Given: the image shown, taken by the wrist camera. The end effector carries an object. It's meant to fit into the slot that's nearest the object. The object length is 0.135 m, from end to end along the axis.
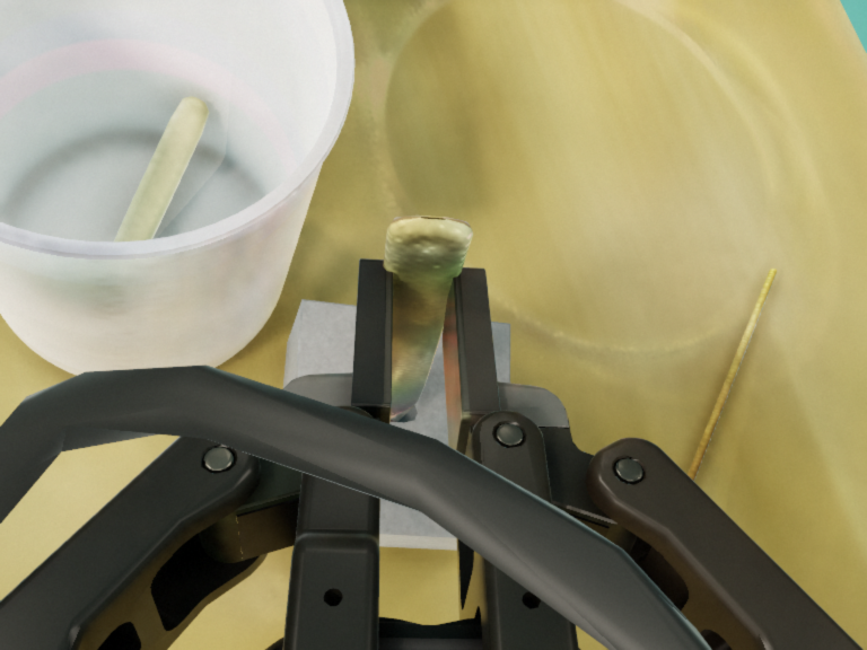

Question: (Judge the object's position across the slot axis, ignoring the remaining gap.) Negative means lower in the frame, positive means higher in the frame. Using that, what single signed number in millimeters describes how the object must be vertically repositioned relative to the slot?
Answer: +3.4 mm
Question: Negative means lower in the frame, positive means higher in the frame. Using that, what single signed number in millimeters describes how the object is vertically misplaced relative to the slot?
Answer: -3.4 mm
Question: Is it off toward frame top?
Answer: No
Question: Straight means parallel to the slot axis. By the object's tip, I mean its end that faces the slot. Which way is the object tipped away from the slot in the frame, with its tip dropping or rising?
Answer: dropping
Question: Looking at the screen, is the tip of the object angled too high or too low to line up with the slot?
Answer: Too low
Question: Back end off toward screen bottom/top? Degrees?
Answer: Toward screen top, 2°
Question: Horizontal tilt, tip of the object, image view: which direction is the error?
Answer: Right
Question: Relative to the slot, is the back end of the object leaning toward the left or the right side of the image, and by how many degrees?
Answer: Toward the left side, 9 degrees
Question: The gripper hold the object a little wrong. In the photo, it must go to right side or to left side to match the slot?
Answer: Right side
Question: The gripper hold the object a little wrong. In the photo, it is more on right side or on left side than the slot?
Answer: Left side
